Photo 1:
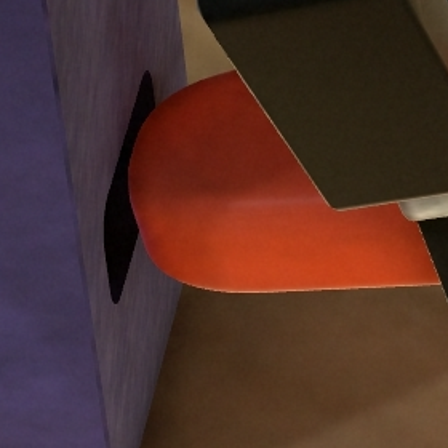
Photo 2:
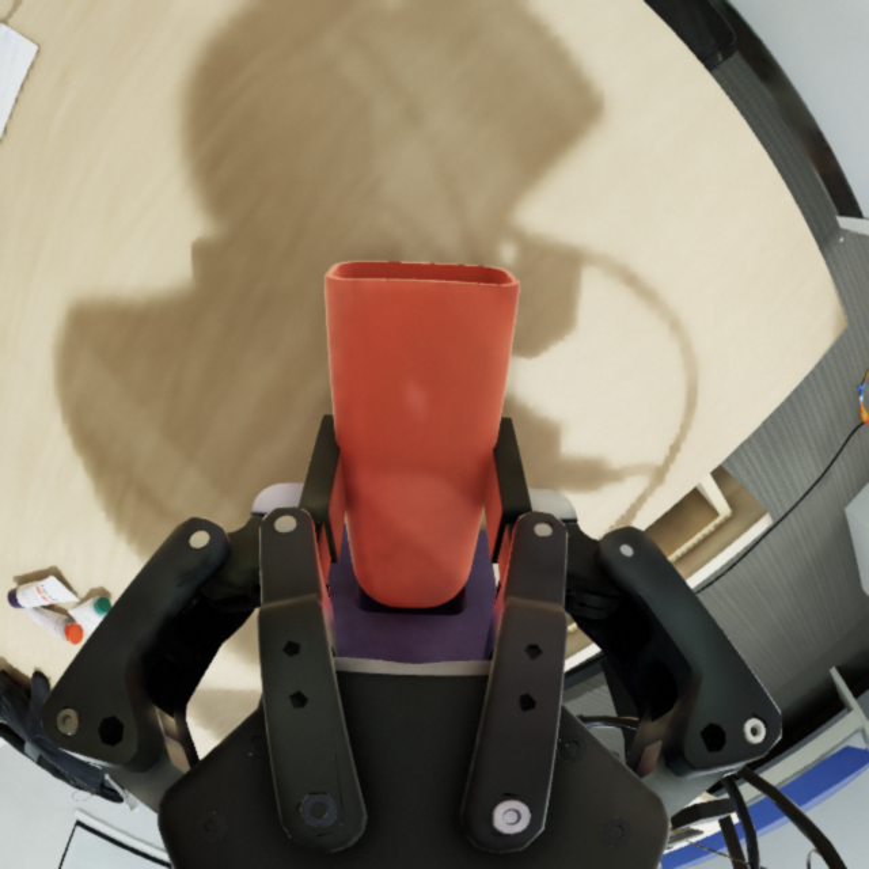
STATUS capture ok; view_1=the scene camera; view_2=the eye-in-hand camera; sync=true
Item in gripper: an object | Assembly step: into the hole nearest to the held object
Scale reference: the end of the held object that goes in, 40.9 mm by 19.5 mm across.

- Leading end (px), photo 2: (411, 591)
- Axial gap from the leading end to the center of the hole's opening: 1.6 mm
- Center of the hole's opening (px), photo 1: (131, 185)
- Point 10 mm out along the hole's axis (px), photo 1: (193, 188)
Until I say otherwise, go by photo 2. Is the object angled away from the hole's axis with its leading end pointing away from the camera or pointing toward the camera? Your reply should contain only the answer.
Away
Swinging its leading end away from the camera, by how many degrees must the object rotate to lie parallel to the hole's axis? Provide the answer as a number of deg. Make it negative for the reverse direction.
-8
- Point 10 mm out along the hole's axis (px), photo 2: (411, 575)
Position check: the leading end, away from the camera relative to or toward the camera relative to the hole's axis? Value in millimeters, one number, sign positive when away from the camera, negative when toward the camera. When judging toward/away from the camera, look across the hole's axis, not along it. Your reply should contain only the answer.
-0.1
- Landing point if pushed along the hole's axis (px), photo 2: (411, 594)
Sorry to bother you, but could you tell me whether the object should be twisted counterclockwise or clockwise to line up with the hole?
Clockwise
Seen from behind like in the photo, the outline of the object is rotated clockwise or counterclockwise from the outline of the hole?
counterclockwise
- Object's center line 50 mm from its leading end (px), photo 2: (414, 492)
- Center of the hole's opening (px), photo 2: (410, 594)
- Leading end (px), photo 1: (141, 186)
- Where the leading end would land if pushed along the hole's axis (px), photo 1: (131, 186)
